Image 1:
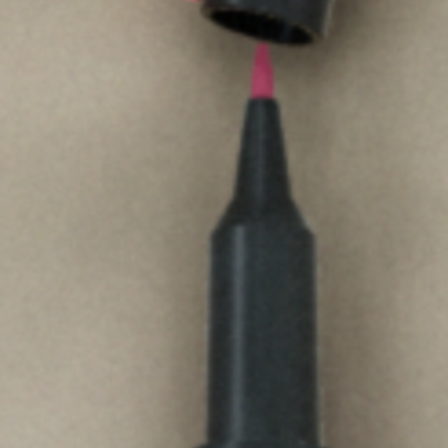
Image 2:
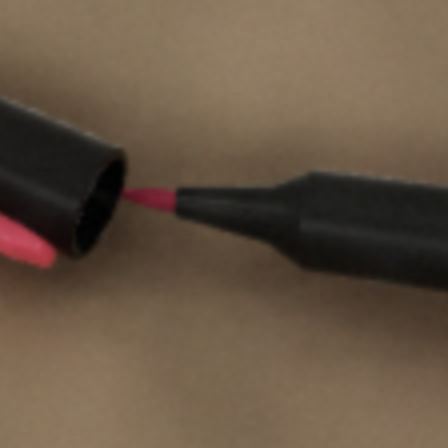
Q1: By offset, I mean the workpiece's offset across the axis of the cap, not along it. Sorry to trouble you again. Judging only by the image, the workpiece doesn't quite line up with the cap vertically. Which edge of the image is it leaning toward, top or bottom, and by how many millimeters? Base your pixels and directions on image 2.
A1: Top, 1.6 mm

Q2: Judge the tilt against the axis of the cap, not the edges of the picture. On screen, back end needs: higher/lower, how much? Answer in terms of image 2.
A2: Lower, 16°

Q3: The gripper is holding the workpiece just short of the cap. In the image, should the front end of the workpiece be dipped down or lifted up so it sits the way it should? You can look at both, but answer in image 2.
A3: up

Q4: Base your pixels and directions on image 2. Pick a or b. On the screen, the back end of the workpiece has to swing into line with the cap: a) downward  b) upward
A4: a

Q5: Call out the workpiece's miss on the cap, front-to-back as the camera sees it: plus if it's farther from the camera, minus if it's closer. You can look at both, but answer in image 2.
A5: -1.4 mm

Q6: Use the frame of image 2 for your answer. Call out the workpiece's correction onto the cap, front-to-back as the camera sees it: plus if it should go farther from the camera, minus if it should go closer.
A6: +1.4 mm

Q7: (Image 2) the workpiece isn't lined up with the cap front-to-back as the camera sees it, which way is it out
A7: forward, toward the camera
